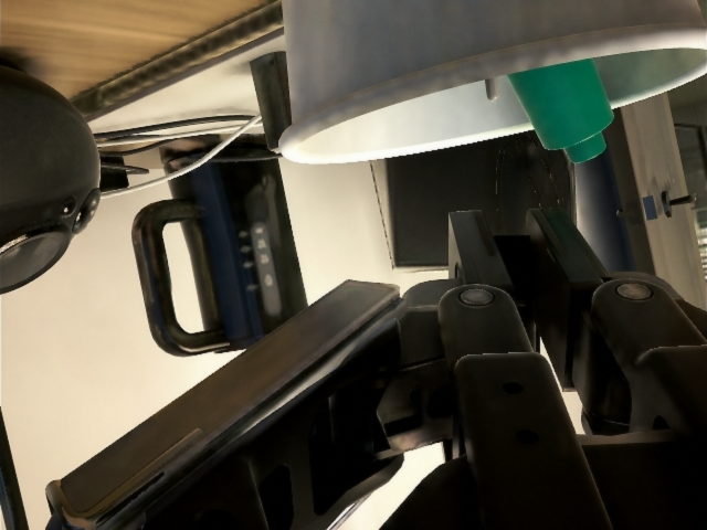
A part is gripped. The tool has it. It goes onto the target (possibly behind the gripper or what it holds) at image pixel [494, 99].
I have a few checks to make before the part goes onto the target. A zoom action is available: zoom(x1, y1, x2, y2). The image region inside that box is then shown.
zoom(380, 30, 640, 290)
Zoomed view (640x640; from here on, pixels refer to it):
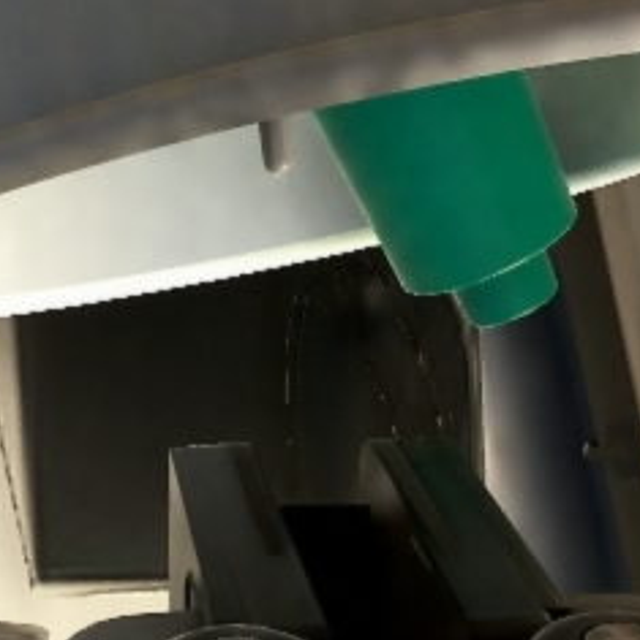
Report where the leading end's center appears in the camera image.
[304, 505]
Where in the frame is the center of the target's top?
[281, 172]
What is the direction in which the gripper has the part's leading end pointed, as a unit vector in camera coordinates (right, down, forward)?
[-0.04, -1.00, -0.05]
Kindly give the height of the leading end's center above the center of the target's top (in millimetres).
28.0
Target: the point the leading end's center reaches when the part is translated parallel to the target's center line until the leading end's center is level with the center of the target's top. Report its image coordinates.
[235, 183]
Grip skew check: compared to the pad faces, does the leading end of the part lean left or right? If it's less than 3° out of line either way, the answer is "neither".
neither
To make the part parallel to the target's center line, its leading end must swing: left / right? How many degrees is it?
10° left
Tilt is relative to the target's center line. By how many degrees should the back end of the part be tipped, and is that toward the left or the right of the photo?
10°, toward the right.
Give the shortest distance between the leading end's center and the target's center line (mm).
3.9
